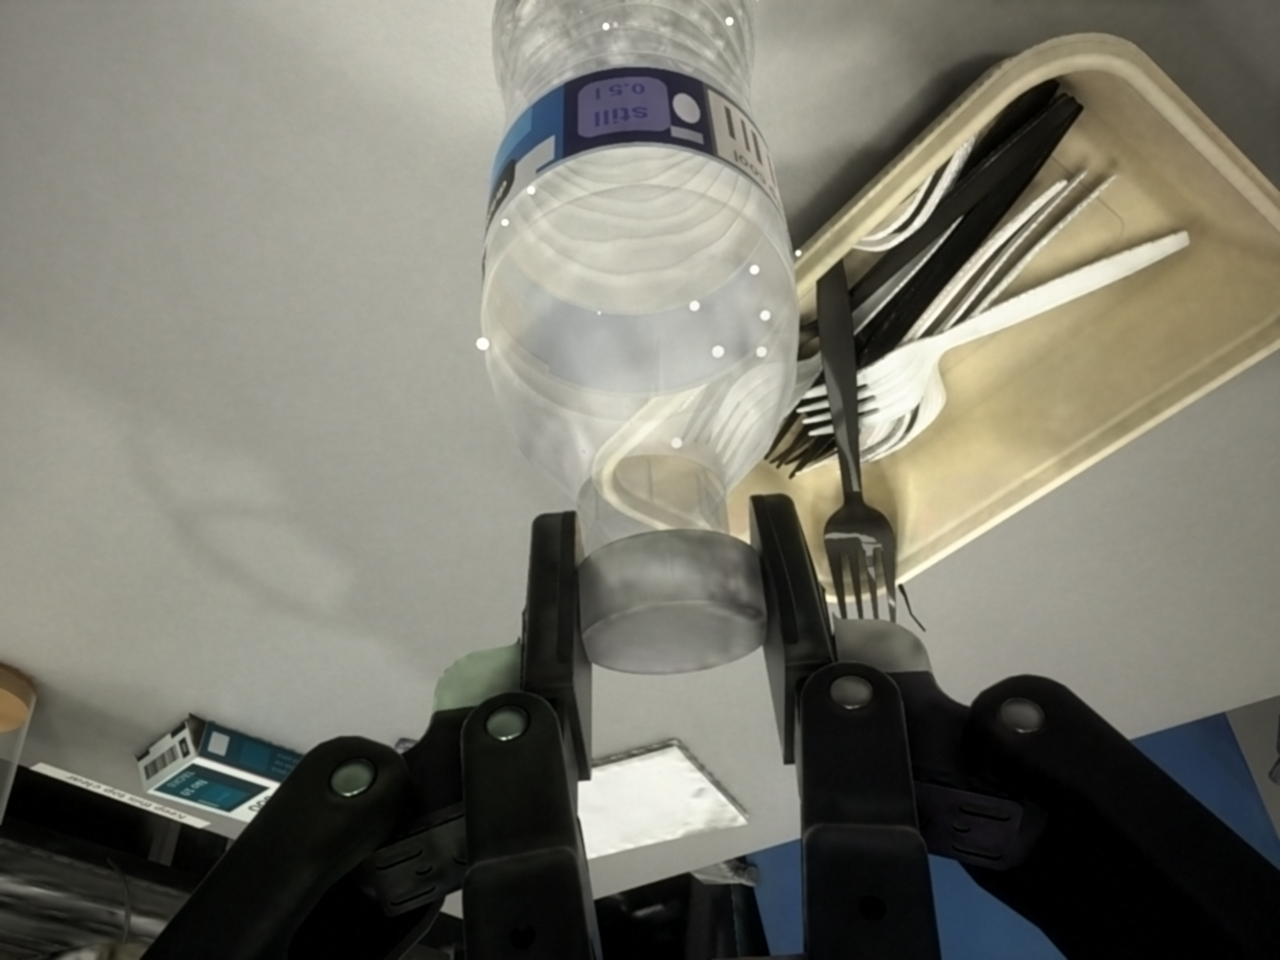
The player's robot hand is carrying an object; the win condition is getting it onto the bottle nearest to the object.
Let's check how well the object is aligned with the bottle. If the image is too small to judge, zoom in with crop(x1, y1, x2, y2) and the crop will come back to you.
crop(510, 420, 800, 710)
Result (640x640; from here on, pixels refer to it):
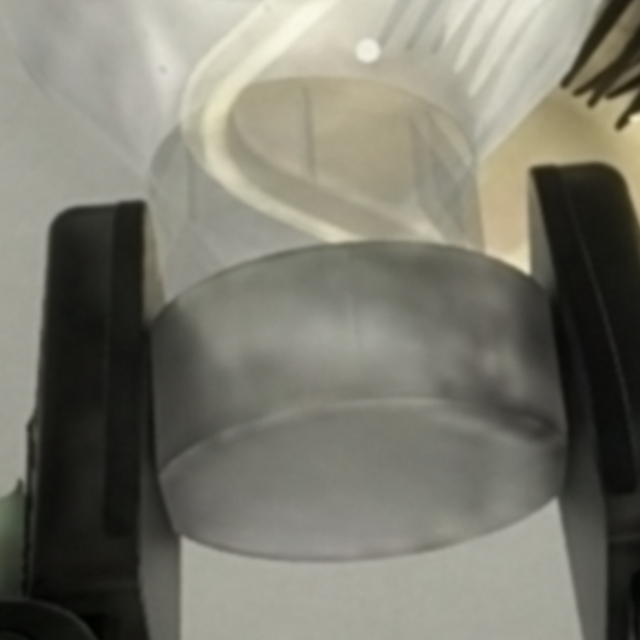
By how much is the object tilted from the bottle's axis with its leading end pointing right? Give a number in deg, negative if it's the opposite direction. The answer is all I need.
-1.5
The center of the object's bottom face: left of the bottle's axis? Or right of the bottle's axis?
right
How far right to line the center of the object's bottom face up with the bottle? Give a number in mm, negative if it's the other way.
-1.9
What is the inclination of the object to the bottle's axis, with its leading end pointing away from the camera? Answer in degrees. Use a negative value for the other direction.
-10.1
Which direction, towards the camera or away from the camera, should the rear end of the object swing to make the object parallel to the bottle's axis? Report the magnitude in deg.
towards, 10.1 deg
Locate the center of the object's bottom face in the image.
(348, 332)
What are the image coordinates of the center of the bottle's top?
(318, 281)
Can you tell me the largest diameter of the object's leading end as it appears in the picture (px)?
419 px
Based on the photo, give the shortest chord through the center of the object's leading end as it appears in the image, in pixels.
181 px
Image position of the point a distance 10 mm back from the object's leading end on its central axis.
(361, 464)
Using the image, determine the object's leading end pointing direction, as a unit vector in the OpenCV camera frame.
[-0.07, -0.86, 0.51]
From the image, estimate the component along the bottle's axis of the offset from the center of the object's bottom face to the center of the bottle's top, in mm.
4.9 mm
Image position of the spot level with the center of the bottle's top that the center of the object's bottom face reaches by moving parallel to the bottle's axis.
(344, 277)
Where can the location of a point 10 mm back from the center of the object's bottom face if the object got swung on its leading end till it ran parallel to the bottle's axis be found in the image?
(357, 452)
